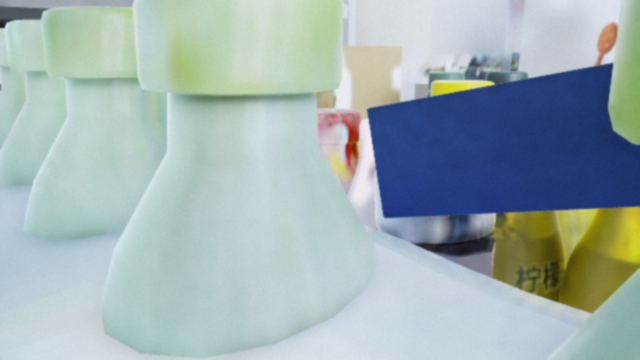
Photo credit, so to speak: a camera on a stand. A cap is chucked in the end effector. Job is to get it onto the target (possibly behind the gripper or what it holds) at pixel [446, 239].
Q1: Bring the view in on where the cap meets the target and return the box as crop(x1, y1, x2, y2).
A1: crop(340, 140, 550, 350)
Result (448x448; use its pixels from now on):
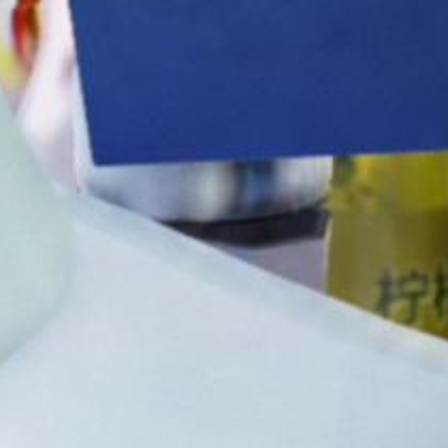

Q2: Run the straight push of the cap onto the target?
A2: Not yet. Swing the cap's tail end 4° right and 2° to the near side, pivoting on its leading end. Shift the cap 3.3 mm right and 1.6 mm to the near side. Then slide it straight on.

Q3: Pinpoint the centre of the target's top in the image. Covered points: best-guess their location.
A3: (226, 211)

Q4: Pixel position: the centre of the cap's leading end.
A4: (201, 188)

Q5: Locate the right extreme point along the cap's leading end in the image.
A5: (332, 188)

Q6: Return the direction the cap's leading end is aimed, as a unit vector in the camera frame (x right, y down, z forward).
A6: [0.06, 0.98, 0.17]

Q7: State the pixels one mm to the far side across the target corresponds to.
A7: 2.6

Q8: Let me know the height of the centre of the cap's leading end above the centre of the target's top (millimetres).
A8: 2.3

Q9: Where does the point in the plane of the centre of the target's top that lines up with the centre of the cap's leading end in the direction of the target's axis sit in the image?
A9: (200, 205)
